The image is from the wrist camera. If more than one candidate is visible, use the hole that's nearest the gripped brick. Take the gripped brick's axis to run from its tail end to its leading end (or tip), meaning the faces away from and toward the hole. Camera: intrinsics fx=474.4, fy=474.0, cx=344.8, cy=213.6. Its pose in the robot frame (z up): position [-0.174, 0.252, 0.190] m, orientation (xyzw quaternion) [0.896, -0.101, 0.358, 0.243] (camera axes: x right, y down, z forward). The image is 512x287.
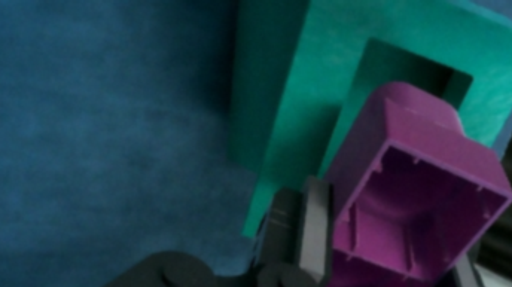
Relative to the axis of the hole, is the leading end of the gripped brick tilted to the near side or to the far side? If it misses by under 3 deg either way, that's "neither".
near side

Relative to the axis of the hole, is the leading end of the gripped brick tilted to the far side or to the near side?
near side

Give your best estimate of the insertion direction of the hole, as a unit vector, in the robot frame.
[0.70, 0.02, -0.71]

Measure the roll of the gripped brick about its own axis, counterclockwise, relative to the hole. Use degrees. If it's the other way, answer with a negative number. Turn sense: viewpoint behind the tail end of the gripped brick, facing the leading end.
-6.4

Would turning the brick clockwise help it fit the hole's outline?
No.

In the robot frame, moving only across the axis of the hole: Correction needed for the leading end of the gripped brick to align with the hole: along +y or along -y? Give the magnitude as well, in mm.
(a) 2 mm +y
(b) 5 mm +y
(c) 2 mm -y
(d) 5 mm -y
a

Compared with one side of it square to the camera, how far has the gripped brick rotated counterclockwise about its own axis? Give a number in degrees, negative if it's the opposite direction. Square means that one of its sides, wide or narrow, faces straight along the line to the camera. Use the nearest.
-31.1

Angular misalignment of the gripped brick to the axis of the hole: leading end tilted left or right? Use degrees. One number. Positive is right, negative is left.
0.8

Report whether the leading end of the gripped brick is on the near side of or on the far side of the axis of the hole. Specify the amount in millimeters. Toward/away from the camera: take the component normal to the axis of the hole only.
far side, 2 mm

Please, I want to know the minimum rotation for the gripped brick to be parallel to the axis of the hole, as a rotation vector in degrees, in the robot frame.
[-5, 0, -5]

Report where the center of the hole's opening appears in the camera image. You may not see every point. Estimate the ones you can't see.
[380, 153]

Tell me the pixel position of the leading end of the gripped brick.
[375, 175]

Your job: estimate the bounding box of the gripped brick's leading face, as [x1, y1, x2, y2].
[294, 70, 471, 254]

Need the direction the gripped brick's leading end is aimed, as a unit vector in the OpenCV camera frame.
[0.02, -0.63, 0.78]

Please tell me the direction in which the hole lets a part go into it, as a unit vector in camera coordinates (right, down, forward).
[0.02, -0.52, 0.85]

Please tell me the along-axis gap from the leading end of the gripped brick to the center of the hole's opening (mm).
11 mm

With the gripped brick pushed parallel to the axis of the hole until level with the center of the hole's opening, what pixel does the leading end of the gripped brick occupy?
[373, 159]
